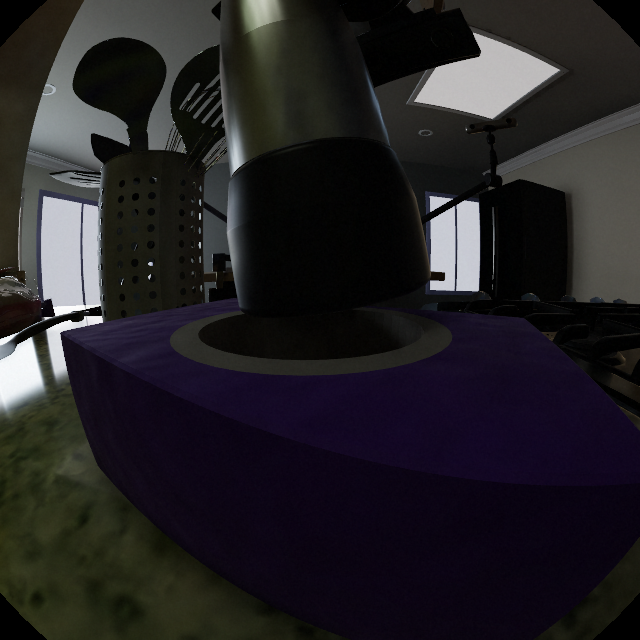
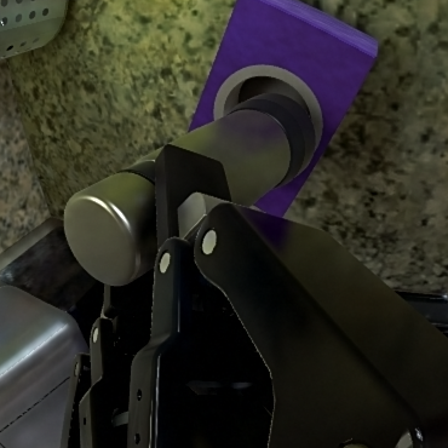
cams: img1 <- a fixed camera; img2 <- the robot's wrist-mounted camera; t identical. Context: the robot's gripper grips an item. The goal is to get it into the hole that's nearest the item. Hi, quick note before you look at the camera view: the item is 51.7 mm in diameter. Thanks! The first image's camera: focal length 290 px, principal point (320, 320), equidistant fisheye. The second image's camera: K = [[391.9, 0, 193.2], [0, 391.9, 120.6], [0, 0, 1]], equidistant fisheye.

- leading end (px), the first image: (335, 290)
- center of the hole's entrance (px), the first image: (310, 324)
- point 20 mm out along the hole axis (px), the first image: (310, 244)
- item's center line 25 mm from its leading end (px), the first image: (318, 199)
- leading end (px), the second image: (273, 137)
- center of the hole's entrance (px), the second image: (266, 121)
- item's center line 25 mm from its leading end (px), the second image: (257, 147)
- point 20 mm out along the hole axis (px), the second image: (255, 133)
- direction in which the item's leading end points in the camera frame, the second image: [0.53, -0.18, 0.83]
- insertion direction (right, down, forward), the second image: [0.45, -0.35, 0.82]
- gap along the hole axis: 8 mm
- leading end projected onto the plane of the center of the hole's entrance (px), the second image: (277, 131)
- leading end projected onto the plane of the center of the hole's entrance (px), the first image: (335, 319)

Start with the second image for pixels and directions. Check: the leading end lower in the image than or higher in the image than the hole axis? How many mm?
6 mm lower

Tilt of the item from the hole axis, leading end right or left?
right

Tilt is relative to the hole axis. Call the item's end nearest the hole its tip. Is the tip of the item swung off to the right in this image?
Yes.

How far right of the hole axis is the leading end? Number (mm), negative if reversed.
8

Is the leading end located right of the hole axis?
yes

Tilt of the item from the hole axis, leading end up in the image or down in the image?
down

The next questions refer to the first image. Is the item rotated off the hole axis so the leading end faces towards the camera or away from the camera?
away
